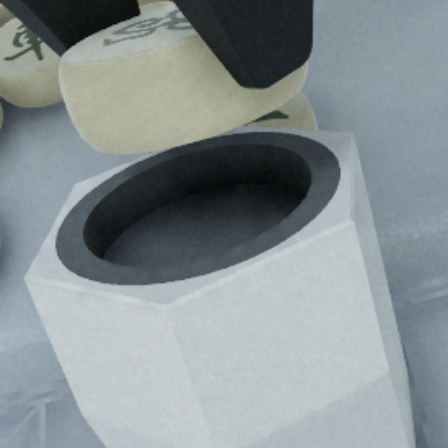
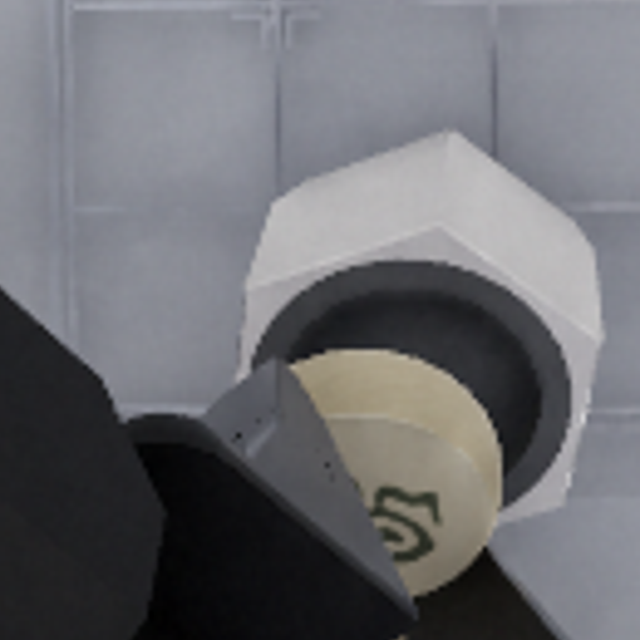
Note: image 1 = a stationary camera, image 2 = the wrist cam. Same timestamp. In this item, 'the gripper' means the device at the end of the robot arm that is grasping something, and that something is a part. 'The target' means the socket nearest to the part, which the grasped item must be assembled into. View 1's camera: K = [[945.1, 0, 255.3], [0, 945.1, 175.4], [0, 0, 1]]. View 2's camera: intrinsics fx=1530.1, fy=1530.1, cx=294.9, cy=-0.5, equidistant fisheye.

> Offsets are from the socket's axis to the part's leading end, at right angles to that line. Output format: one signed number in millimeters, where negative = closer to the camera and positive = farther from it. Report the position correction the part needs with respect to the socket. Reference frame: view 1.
3.5

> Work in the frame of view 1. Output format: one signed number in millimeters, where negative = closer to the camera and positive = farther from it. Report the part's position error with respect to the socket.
-3.5

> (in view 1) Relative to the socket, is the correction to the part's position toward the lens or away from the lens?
Away from the lens

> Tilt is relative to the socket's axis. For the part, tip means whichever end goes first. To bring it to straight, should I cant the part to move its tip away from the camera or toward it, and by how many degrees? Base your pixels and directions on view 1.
Tip away from the camera, 6°

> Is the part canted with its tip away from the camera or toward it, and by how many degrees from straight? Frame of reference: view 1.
Tip toward the camera, 6°

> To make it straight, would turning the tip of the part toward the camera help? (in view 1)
No

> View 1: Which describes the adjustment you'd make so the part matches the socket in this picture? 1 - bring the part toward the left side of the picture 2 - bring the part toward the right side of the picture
1
